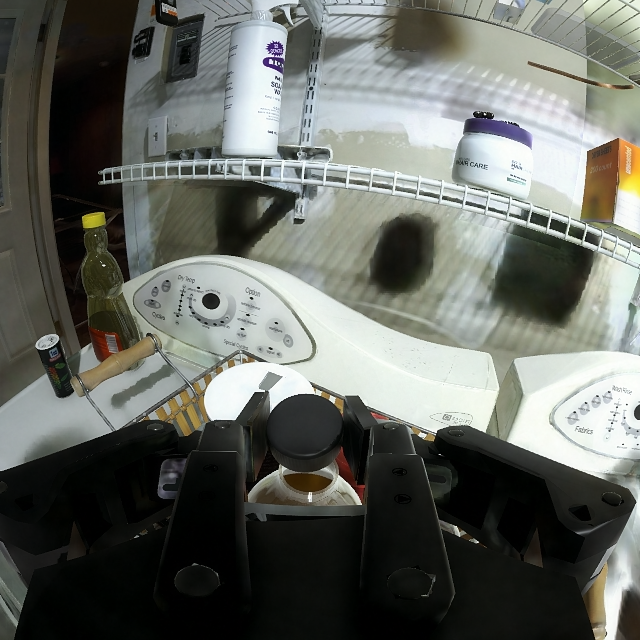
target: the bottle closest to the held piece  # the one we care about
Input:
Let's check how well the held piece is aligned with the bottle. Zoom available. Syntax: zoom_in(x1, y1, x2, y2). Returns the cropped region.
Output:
zoom_in(220, 380, 360, 520)
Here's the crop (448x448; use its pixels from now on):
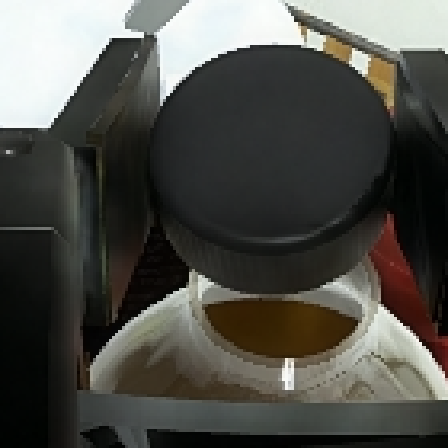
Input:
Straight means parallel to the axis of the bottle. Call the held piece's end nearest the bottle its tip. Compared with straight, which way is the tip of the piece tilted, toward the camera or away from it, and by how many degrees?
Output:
Away from the camera, 11.7°
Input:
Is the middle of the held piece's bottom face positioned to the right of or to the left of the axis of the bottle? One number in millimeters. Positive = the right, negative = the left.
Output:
-2.7
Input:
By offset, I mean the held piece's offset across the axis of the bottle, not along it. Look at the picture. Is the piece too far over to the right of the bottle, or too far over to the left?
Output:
left
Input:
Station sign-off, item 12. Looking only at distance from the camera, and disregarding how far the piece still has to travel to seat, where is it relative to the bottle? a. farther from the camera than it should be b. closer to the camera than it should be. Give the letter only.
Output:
a
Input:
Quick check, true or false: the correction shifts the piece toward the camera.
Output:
True
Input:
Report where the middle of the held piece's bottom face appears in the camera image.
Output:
(274, 191)
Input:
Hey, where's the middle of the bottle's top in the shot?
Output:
(283, 285)
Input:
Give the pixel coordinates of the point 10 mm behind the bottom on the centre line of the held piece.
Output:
(274, 151)
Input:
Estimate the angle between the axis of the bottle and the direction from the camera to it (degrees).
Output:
34.6
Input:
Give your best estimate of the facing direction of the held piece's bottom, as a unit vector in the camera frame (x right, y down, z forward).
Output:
[-0.03, 0.77, 0.64]
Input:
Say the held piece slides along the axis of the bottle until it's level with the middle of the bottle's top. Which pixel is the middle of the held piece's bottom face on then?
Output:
(266, 260)
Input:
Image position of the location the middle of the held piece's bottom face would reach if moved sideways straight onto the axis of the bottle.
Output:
(293, 217)
